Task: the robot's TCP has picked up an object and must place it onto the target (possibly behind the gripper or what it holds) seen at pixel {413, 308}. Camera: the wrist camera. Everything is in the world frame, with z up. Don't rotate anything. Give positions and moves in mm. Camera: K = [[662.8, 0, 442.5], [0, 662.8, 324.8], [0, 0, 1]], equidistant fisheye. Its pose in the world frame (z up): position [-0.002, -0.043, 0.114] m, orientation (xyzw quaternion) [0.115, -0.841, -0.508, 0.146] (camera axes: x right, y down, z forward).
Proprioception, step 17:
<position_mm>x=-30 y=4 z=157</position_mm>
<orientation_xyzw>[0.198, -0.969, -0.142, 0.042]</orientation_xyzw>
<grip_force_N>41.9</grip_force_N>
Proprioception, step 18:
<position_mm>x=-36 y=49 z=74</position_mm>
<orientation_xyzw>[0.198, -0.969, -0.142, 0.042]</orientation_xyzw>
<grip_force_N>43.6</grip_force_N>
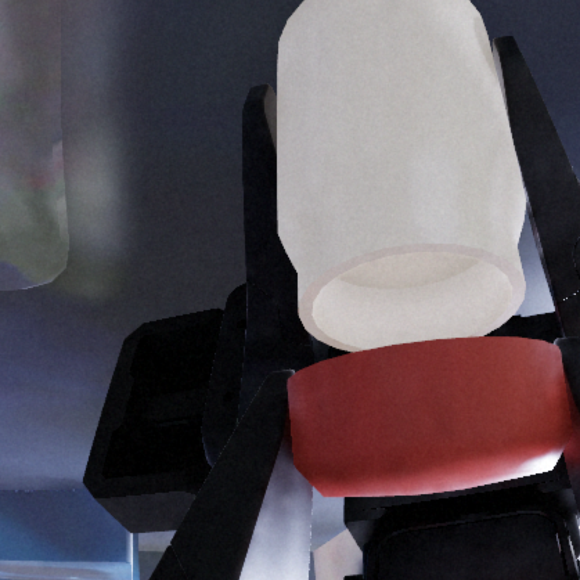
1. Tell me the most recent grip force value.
43.6 N
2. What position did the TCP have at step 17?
x=-30 y=4 z=157
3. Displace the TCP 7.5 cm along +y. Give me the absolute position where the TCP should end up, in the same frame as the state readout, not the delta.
x=-36 y=124 z=74
